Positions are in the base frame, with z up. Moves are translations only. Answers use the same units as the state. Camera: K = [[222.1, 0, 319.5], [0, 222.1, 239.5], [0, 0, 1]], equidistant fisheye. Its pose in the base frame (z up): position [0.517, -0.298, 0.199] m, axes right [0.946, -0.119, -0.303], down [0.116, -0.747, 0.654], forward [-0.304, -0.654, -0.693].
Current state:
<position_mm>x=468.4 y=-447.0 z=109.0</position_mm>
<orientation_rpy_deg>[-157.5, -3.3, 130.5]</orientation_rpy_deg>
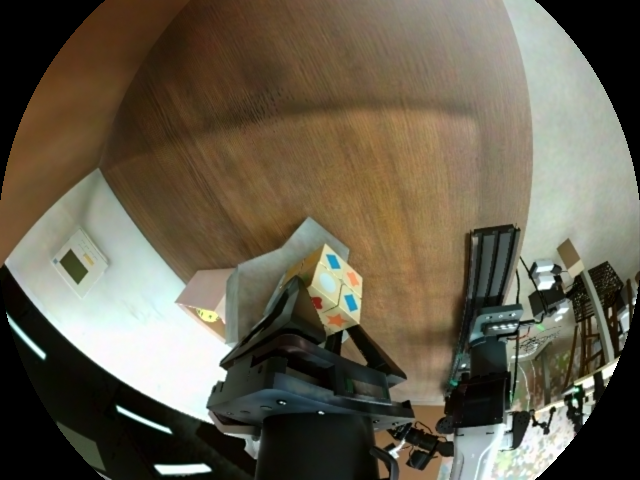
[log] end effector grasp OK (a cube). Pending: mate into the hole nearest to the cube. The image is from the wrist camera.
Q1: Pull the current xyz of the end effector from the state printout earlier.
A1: x=468.4 y=-447.0 z=109.0

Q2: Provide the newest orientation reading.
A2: [-157.5, -3.3, 130.5]

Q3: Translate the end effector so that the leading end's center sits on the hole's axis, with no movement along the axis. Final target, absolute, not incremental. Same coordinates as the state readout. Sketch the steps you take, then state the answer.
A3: Now at x=468.4 y=-447.0 z=109.0
Move by x=1.3 y=-1.3 z=-2.3
x: 468.4 + 1.3 = 469.7
y: -447.0 - 1.3 = -448.3
z: 109.0 - 2.3 = 106.7
Answer: x=469.7 y=-448.3 z=106.7
